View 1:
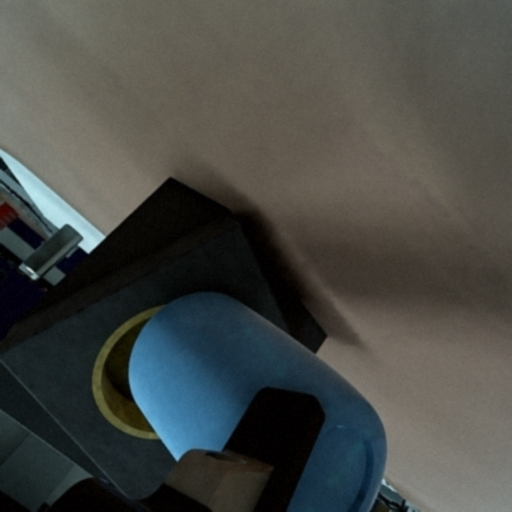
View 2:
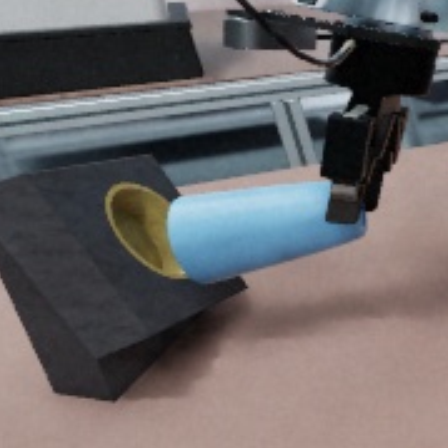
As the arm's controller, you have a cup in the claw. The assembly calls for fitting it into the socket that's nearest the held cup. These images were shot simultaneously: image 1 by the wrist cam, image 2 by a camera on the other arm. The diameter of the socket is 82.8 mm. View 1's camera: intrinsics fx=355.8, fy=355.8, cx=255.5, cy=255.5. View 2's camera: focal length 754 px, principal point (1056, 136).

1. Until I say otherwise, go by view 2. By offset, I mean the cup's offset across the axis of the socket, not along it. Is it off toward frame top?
No

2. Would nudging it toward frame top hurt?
No

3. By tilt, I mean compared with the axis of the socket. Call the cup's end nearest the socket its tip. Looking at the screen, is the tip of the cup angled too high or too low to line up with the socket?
Too high

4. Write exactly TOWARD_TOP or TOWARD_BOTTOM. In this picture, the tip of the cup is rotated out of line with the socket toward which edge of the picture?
TOWARD_TOP

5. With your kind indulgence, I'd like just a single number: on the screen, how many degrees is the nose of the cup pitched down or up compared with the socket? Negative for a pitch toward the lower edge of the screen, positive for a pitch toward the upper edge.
+13.5°

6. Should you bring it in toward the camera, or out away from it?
In toward the camera

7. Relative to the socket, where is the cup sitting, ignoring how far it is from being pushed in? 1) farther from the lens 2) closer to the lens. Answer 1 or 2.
1

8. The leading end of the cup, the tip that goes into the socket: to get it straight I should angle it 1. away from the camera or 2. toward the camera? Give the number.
1

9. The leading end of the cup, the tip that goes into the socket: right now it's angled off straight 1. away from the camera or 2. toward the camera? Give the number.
2
